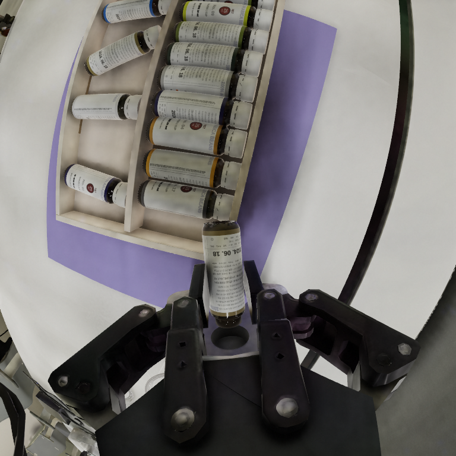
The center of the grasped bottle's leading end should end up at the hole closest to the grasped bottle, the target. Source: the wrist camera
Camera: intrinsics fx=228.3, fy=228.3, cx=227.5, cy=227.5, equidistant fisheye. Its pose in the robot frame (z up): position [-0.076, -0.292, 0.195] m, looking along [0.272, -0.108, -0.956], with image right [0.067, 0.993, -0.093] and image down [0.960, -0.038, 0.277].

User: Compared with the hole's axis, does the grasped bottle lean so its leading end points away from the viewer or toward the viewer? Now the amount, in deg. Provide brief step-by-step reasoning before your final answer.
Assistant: Leading end at (228, 321)
50 mm back along its center line: (222, 253)
If it were straight, that would be at (223, 257)
The difference has a component of 5.1 px away from the viewer
At about 0.61 px/mm, that's 5.1 / 0.61 = 8.4 mm
Its rear end leans asin(8.4 / 50) = 10° that way, so its leading end points toward the viewer
Answer: 10 deg toward

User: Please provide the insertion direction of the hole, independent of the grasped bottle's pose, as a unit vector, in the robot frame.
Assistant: [1.00, 0.00, 0.00]

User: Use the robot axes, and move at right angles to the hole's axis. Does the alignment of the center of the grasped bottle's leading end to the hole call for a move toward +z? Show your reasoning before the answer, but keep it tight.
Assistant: Move to the right ≈ 0.1 mm, along [0.00, 0.99, -0.14]
Move away from the viewer ≈ -1.8 mm, along [0.00, -0.14, -0.99]
z: 0.1 × -0.14 + -1.8 × -0.99 = 1.8 mm
Answer: yes

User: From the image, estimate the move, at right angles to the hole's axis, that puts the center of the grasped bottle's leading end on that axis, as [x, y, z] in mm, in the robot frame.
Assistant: [0.0, 0.3, 1.8]

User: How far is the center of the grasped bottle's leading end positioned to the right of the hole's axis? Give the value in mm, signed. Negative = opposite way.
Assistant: -0.1
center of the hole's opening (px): (229, 336)
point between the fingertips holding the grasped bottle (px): (224, 275)
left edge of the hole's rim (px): (210, 337)
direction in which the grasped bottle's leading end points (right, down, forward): [0.08, 0.99, 0.11]
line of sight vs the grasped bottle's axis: 60 deg
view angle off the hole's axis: 47 deg
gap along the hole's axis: 12.7 mm
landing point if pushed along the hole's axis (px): (229, 334)
